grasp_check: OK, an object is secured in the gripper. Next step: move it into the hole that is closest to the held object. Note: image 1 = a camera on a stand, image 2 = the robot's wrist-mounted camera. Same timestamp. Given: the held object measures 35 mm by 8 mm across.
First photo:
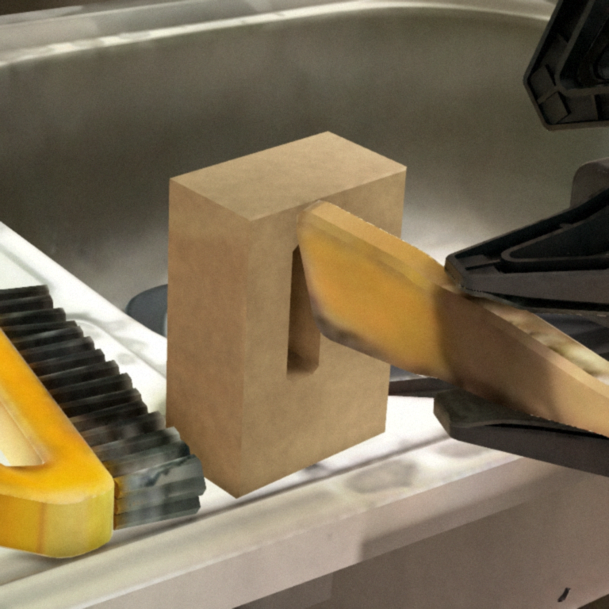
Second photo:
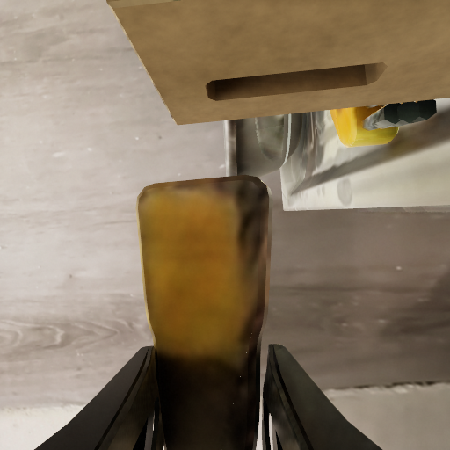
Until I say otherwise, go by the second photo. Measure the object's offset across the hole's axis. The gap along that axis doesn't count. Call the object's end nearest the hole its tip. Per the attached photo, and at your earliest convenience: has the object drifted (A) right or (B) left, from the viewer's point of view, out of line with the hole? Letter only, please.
B
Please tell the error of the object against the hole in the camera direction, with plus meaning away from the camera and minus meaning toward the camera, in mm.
+14 mm
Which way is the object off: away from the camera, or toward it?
away
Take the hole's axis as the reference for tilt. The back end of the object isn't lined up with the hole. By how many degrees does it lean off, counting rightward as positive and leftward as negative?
-2°
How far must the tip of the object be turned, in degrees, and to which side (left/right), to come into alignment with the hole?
2 degrees, left
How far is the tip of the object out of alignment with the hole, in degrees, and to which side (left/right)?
2 degrees, right
